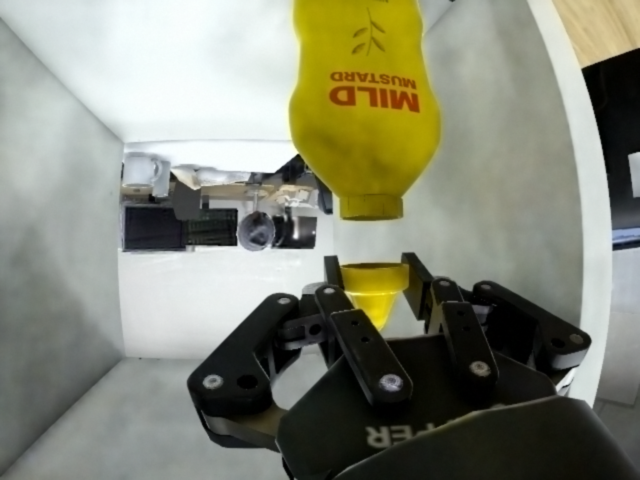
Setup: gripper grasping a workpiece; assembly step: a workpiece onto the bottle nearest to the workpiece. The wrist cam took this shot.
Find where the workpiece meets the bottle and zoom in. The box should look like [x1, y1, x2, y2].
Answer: [280, 190, 460, 370]
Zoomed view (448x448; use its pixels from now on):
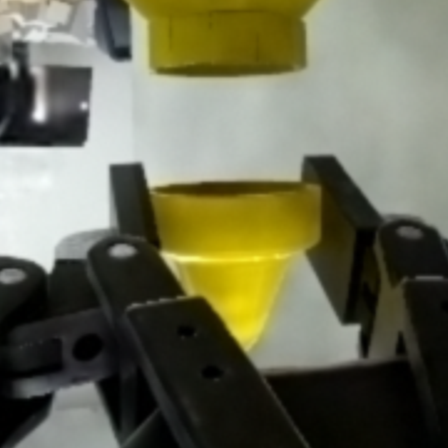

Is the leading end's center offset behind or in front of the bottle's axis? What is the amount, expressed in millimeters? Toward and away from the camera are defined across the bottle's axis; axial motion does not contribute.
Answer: Hard to tell from this view: somewhere between 10.0 mm in front and 11.0 mm behind. A closer look or another angle would help.
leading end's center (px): [230, 187]
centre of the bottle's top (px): [226, 70]
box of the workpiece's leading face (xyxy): [139, 180, 321, 196]
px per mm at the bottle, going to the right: 4.9
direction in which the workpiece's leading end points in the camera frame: [-0.03, -1.00, 0.00]

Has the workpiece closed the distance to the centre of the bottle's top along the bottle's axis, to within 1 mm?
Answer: no
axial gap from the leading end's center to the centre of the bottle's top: 24.0 mm
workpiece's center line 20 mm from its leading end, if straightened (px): [230, 281]
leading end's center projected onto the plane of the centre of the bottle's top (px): [227, 73]
